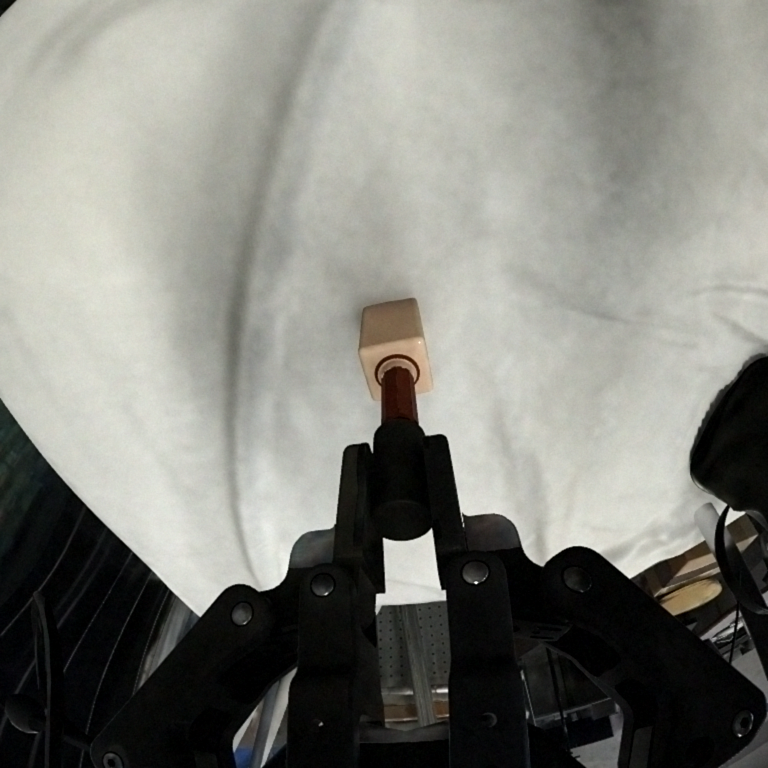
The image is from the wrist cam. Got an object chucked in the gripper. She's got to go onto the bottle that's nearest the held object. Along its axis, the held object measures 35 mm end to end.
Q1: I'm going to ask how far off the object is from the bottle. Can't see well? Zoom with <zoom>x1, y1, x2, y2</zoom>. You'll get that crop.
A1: <zoom>330, 380, 520, 570</zoom>
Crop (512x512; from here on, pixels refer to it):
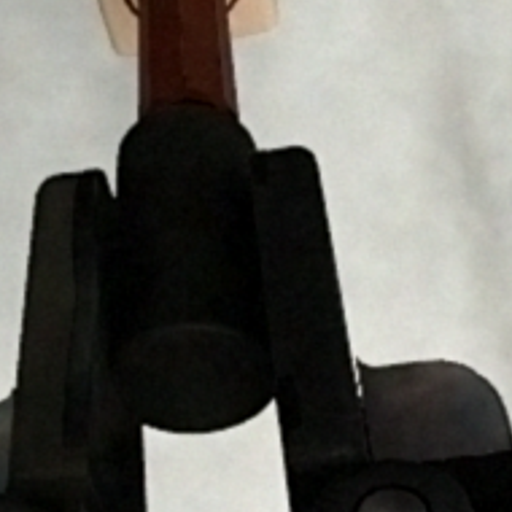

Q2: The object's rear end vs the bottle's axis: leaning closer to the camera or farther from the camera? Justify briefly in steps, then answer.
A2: Leading end at [187, 159]
30 mm back along its center line: [192, 348]
If it were straight, that would be at [196, 365]
The difference has a component of 16.0 px closer to the camera
At about 5.88 px/mm, that's 16.0 / 5.88 = 2.7 mm
Its rear end leans asin(2.7 / 30) = 5° that way, so its leading end points farther from the camera
Answer: Closer

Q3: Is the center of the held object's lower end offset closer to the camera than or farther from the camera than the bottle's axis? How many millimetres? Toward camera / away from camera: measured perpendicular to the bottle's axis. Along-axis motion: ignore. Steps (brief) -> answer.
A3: Leading end at [187, 159], bottle at [189, 127]
Gap along the axis ≈ 6.4 mm
Pushed straight on, it lands at [185, 124]
Its miss has a component of 3.3 px closer to the camera
Scale that way ≈ 6.03 px/mm
Offset = 3.3 / 6.03 = 0.5 mm
Answer: 0.5 mm closer

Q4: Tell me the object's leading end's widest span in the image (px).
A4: 141

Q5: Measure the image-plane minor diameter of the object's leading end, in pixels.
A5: 110

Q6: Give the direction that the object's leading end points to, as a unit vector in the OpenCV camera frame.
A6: [0.01, -0.50, 0.87]
